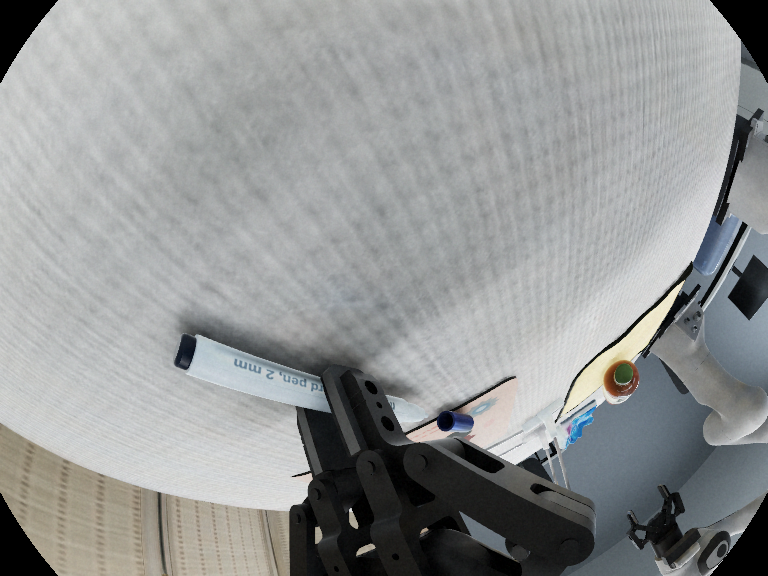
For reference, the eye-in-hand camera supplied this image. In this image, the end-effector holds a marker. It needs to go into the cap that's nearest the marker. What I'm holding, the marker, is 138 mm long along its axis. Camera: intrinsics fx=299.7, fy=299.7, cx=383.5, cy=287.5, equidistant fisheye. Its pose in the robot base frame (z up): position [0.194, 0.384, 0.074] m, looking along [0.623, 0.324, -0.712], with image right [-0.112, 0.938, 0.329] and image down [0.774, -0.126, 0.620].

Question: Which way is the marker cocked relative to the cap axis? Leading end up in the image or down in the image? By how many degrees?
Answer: 0°

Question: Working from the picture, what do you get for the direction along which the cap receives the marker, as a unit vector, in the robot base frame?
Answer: [0.63, 0.78, 0.03]

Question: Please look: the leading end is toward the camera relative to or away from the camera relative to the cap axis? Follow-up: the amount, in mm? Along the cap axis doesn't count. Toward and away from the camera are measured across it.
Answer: toward, 5.6 mm

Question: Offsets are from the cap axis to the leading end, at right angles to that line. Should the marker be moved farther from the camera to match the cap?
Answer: Yes

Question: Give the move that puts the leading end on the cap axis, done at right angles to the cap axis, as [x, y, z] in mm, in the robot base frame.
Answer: [4.4, -3.5, -2.0]

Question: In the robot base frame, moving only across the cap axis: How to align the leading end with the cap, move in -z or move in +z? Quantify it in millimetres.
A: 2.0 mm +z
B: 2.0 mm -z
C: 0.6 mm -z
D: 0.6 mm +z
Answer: B

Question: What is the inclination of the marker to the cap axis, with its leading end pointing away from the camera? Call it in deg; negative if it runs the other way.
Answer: 1

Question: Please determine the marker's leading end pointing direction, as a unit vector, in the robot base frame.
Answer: [0.64, 0.77, 0.02]

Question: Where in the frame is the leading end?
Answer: [426, 415]

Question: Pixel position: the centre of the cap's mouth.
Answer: [445, 421]

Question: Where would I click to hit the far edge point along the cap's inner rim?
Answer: [438, 420]

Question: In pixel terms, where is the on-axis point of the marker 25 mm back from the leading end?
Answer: [400, 411]

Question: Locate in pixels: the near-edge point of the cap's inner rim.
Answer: [452, 422]

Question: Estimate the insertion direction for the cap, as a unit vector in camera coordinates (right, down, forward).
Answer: [0.67, 0.41, 0.63]

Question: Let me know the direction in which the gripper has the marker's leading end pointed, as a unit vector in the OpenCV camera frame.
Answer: [0.66, 0.41, 0.63]

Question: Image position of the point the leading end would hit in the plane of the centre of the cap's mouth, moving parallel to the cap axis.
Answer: [453, 419]

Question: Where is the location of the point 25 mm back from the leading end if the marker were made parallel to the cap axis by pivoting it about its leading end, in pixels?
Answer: [400, 411]
